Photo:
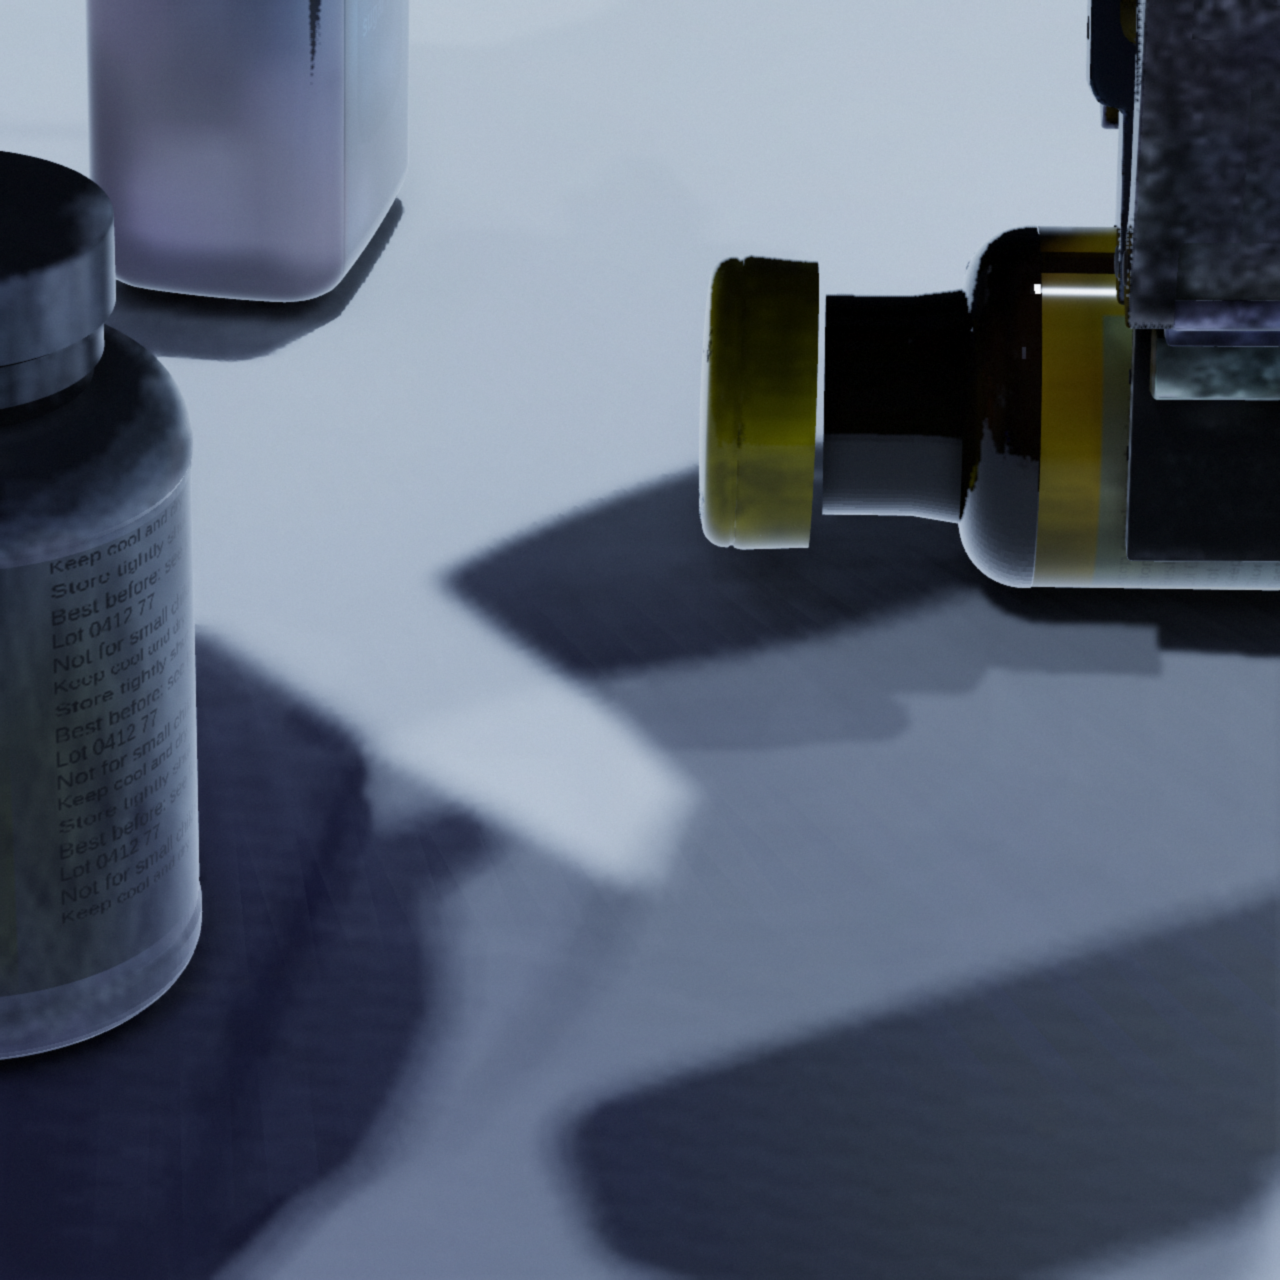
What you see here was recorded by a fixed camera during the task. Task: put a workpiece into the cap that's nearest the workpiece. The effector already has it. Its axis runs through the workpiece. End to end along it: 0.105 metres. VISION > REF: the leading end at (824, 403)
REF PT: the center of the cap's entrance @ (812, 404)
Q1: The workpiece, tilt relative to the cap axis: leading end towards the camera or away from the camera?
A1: Away
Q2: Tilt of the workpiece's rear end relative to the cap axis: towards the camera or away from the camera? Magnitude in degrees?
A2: Towards, 2 deg
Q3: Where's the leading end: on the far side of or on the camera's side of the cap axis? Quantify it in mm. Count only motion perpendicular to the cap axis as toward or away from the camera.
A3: Hard to tell from this view: probably between 17 mm to the camera's side and 5 mm to the far side. I'd look again from closer, or from another side.
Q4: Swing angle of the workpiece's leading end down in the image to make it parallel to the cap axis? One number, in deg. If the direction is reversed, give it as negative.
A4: -1
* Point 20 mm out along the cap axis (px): (957, 408)
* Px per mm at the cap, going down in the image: 7.2
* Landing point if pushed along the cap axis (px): (812, 403)
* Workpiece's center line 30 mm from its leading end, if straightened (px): (1040, 411)
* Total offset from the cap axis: 1 mm
